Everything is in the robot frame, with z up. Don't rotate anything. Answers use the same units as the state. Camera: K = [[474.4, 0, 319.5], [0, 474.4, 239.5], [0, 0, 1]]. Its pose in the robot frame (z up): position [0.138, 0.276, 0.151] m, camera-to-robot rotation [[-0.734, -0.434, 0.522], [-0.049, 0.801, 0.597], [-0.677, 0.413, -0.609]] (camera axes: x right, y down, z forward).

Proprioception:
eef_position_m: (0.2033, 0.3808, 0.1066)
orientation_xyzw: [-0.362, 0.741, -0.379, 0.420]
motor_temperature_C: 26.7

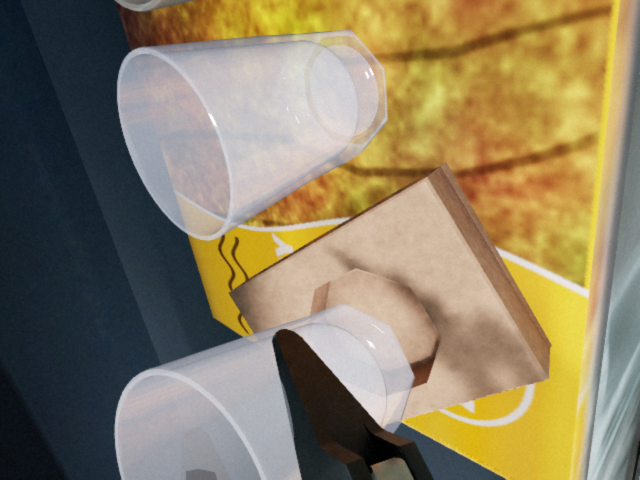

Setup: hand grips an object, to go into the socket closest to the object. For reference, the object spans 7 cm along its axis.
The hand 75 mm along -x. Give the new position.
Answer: (0.1283, 0.3808, 0.1066)
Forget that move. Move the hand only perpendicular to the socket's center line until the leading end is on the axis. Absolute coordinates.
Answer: (0.2034, 0.3719, 0.1043)
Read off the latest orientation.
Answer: [-0.362, 0.741, -0.379, 0.420]
